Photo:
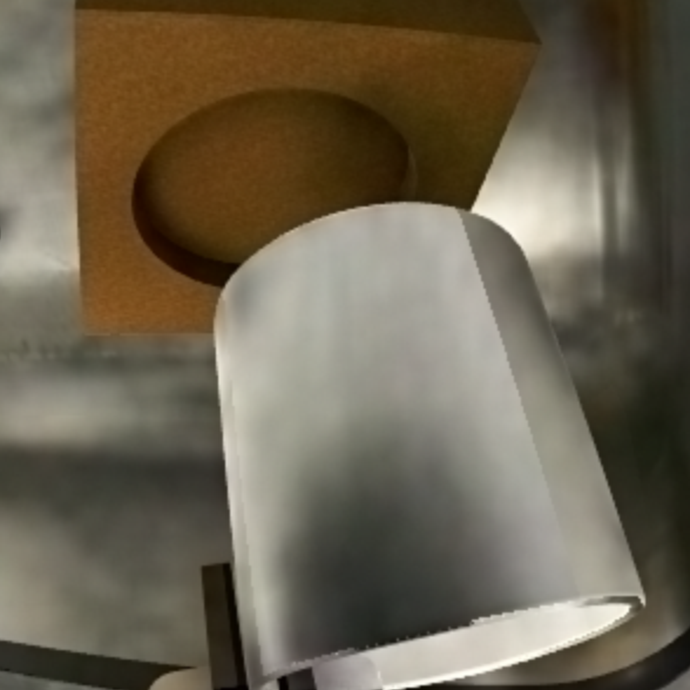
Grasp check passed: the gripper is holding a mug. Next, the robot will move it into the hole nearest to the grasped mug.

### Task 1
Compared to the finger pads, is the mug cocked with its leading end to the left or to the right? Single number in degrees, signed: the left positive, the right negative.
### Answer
-1

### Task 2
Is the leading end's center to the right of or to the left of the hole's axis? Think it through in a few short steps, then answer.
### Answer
Leading end at (370, 295), hole at (275, 201)
Gap along the axis ≈ 37.7 mm
Pushed straight in, it lands at (346, 186)
Its miss has a component of 72.3 px to the right
Scale that way ≈ 3.68 px/mm
Offset = 72.3 / 3.68 = 19.6 mm
=> right

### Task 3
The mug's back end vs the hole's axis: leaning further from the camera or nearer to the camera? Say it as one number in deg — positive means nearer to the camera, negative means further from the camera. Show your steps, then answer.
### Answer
If it were straight, the mug would be seen about 53° from end-on
It's seen about 58° from end-on
Its back end leans 58 - 53 = 5° further from the camera, so its leading end points nearer to the camera
=> -5
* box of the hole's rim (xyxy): [131, 87, 416, 291]
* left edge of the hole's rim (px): (137, 228)
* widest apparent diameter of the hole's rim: 287 px
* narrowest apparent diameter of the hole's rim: 200 px
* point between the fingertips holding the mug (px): (253, 601)
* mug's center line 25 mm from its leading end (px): (391, 385)
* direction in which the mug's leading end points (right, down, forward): [-0.17, -0.83, 0.52]
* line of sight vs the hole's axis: 46°
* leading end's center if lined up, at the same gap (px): (292, 311)
